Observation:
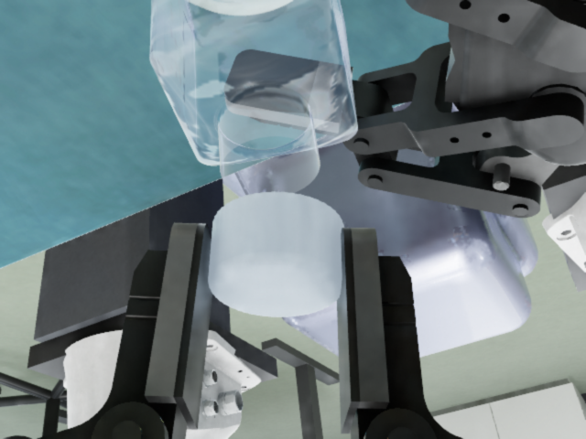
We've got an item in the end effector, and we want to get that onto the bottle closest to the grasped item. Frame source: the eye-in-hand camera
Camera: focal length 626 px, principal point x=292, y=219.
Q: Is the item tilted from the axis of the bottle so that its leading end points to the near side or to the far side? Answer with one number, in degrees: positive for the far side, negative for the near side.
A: -1
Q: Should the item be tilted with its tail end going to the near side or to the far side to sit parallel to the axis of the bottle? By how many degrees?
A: 1° to the near side
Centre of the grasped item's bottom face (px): x=278, y=227
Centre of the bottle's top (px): x=264, y=117
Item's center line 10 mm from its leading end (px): x=276, y=267
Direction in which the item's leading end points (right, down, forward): [0.02, -0.85, 0.53]
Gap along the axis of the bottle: 33.8 mm
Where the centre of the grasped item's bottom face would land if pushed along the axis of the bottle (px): x=266, y=116
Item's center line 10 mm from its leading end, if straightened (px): x=282, y=266
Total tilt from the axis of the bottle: 7°
